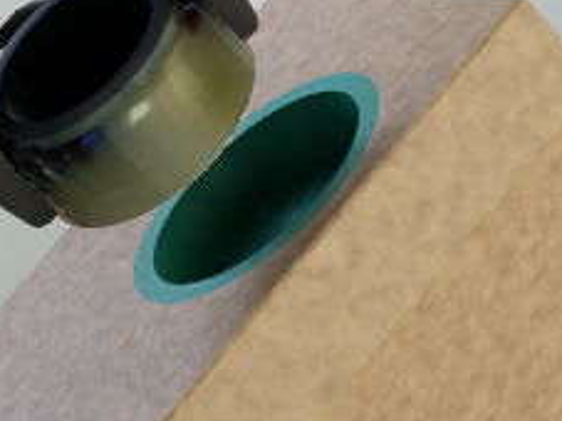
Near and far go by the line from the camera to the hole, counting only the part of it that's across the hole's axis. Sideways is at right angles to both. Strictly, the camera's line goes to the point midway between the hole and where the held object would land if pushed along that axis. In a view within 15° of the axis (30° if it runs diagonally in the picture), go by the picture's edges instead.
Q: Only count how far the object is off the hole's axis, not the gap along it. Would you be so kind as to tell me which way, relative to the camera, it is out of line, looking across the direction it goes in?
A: Toward the camera
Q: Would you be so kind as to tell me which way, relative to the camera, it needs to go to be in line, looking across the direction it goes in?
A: Away from the camera
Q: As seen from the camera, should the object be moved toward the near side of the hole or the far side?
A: far
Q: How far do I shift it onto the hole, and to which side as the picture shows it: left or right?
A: 5 mm to the right
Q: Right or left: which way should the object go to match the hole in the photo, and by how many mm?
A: Right, 5 mm
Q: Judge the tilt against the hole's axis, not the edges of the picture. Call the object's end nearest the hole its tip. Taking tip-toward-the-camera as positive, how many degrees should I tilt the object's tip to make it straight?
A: 9 degrees
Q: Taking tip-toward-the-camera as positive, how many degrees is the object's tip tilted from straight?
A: -9 degrees
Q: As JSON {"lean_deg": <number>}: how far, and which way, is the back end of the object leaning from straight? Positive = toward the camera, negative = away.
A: {"lean_deg": 9}
